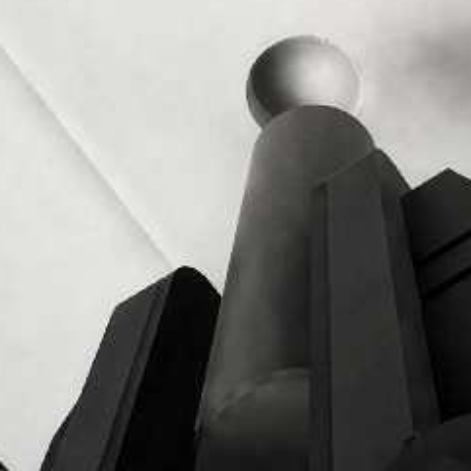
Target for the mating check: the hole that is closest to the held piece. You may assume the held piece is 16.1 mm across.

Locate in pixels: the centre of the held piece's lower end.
[314, 162]
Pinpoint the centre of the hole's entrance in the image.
[304, 91]
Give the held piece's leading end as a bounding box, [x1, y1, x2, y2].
[251, 102, 377, 219]
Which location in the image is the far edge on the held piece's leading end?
[312, 219]
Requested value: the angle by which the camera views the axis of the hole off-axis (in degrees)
21°
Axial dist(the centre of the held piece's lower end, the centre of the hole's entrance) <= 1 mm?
no
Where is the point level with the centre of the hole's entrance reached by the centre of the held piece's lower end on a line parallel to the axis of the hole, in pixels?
[316, 101]
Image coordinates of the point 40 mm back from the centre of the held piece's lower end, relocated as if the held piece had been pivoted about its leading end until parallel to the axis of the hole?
[308, 374]
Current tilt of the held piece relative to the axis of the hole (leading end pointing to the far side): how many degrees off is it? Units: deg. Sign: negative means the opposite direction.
-1
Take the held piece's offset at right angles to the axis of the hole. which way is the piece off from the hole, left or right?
right
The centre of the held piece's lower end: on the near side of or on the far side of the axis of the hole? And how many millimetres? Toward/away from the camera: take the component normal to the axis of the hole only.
far side, 1.6 mm
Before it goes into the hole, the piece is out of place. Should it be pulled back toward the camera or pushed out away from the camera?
Pulled back
